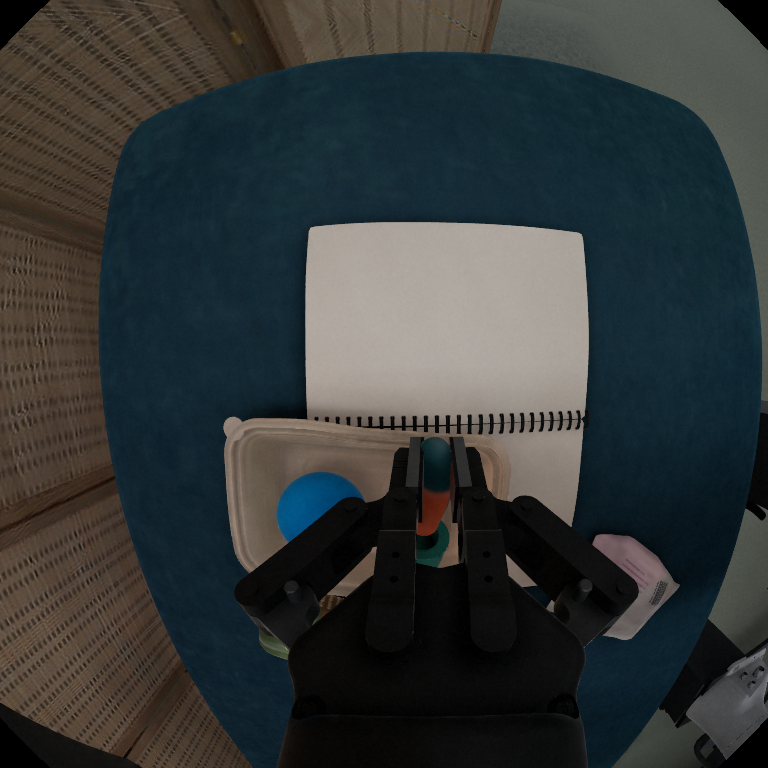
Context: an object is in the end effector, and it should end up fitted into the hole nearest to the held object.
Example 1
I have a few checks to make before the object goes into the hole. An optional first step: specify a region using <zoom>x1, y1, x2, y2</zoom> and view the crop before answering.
<zoom>350, 410, 510, 570</zoom>
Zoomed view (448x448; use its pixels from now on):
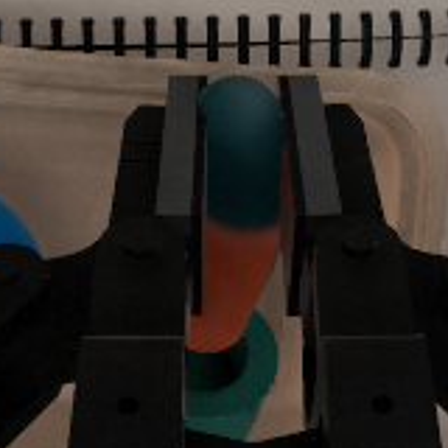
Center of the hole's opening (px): (200, 349)
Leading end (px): (200, 314)
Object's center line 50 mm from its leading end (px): (252, 141)
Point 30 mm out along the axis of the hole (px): (224, 272)
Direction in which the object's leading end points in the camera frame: [-0.10, 0.84, 0.53]
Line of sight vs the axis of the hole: 31.4°
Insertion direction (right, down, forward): [-0.07, 0.81, 0.58]
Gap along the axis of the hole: 1.60 cm
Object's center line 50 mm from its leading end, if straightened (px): (245, 154)
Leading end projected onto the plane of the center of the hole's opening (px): (189, 353)
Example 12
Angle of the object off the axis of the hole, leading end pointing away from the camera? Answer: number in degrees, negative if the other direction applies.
-3.9
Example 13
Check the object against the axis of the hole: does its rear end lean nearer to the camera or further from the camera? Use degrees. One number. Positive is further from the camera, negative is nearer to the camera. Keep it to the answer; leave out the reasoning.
3.9
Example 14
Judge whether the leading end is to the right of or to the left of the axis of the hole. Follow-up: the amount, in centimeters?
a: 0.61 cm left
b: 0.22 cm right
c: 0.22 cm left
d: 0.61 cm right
c
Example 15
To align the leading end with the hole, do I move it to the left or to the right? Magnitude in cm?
Right, 0.22 cm
